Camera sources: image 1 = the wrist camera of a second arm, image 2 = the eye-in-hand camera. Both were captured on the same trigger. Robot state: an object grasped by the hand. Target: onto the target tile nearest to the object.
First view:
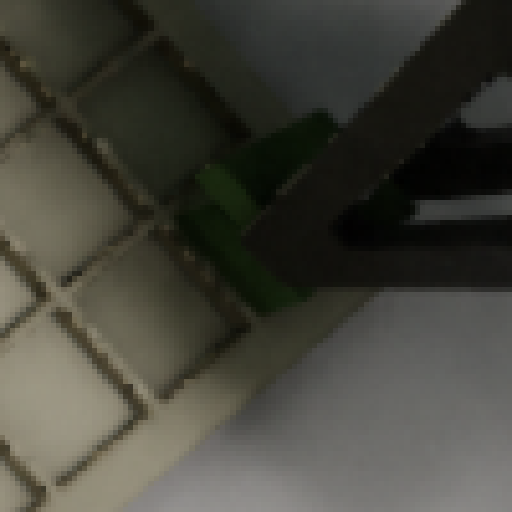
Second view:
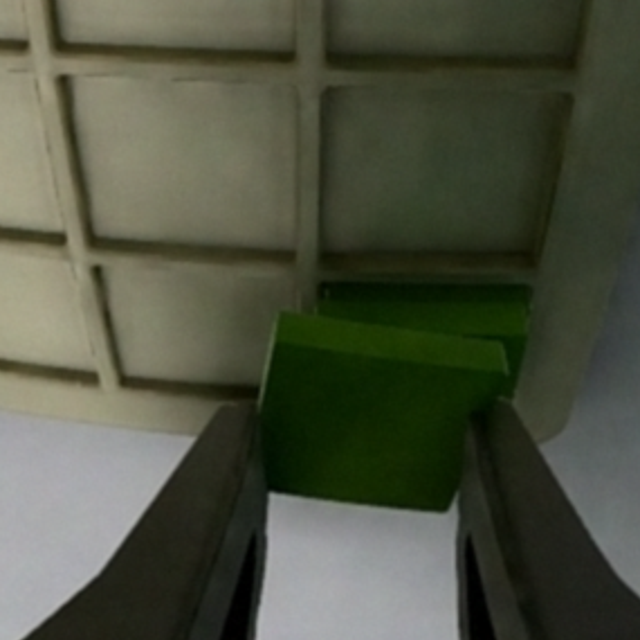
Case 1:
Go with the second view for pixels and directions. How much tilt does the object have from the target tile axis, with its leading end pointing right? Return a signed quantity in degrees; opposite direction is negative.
-1
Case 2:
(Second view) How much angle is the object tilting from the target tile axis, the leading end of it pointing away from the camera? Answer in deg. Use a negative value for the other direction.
9
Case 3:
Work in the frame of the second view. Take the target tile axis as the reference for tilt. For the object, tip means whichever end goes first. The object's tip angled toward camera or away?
away
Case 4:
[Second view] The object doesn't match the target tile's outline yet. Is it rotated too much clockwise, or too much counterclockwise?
It's rotated too much clockwise.
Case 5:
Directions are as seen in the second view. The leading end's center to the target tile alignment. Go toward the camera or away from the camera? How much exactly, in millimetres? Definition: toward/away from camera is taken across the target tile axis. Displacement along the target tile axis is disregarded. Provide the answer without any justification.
6.0 mm away
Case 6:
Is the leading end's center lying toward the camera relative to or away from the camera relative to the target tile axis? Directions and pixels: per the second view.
toward
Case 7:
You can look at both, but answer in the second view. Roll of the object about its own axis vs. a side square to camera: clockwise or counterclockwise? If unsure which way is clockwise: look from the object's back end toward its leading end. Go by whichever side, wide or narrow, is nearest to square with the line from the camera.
clockwise
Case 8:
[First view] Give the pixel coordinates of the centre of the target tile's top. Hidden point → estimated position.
[302, 216]
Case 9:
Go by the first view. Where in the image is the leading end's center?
[291, 200]
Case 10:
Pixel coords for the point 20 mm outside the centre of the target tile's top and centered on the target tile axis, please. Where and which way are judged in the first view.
[425, 175]
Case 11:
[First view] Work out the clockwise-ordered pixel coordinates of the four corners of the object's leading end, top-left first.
[191, 176], [295, 121], [392, 224], [287, 281]
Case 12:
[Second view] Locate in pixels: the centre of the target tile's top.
[414, 399]
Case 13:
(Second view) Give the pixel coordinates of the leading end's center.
[368, 405]
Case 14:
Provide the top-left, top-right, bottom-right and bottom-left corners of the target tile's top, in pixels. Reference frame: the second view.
[312, 331], [531, 334], [501, 452], [313, 450]
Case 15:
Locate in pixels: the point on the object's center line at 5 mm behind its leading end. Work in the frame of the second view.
[368, 436]
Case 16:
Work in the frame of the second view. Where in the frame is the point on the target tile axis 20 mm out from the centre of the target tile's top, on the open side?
[417, 537]
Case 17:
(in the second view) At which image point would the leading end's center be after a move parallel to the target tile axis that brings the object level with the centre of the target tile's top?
[369, 370]
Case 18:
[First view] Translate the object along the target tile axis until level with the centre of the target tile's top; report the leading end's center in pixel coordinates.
[261, 210]
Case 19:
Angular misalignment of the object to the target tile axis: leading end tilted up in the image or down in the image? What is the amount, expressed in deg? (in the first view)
8° down
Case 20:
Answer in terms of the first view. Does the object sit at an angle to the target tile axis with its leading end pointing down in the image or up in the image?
down
